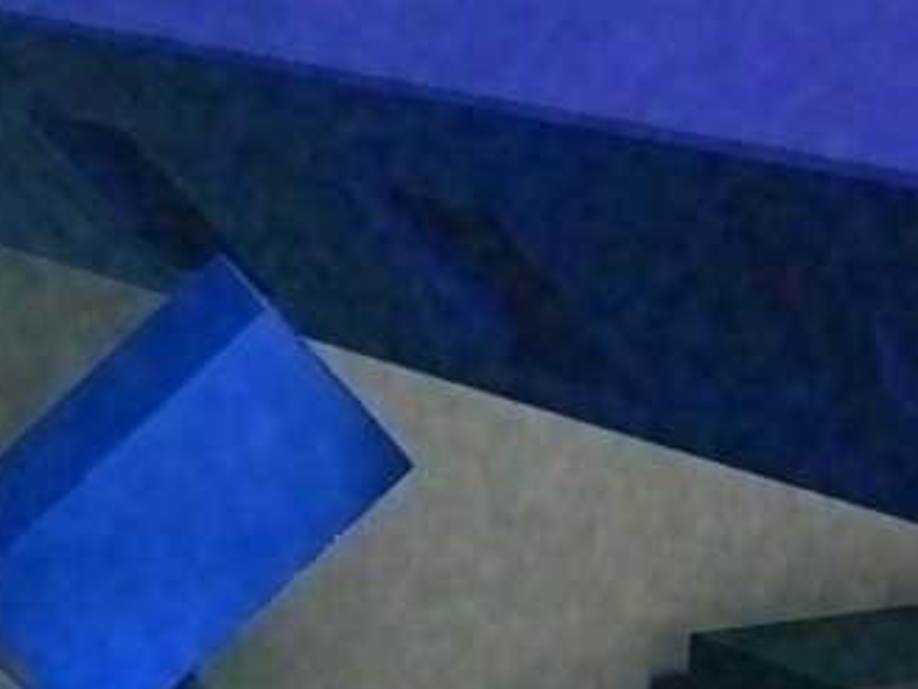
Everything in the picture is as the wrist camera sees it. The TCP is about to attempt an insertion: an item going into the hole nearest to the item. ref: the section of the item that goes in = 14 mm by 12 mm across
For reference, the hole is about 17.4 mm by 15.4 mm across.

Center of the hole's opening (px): (496, 291)
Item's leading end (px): (316, 357)
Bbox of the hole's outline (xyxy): [342, 179, 651, 405]
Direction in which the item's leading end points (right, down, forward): [0.74, -0.67, -0.09]
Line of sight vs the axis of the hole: 73 degrees
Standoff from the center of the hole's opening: 10.1 mm
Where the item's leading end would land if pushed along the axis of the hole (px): (419, 229)

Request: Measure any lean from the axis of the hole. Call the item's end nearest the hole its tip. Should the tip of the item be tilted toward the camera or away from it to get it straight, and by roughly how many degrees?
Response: Away from the camera, 15°

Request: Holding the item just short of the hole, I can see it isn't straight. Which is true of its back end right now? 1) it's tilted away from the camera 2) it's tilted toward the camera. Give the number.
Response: 1

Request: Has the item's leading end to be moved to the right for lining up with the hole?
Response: Yes

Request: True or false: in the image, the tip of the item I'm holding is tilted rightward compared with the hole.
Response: True

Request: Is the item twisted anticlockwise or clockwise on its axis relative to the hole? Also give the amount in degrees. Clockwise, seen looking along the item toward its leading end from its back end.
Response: 7 degrees anticlockwise
